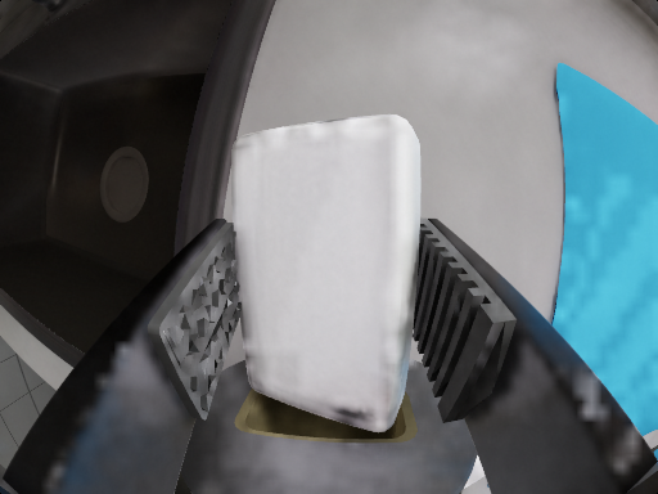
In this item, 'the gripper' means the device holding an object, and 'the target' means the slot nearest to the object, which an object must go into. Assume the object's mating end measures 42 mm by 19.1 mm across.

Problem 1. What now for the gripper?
Roll the object 20 degrees counterclockwise, as seen from its rear end. Then push it straight in.
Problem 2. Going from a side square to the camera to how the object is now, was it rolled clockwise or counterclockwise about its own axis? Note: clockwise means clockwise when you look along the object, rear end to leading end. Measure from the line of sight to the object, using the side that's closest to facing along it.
Clockwise
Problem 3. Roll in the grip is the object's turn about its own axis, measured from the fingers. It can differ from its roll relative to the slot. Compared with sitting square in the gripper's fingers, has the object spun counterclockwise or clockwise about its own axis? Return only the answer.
Clockwise
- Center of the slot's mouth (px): x=325, y=411
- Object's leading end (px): x=325, y=399
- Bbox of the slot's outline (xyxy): [240, 384, 407, 437]
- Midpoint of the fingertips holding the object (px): x=326, y=263
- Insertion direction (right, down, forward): [0.02, 0.99, 0.15]
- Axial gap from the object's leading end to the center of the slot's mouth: 5 mm
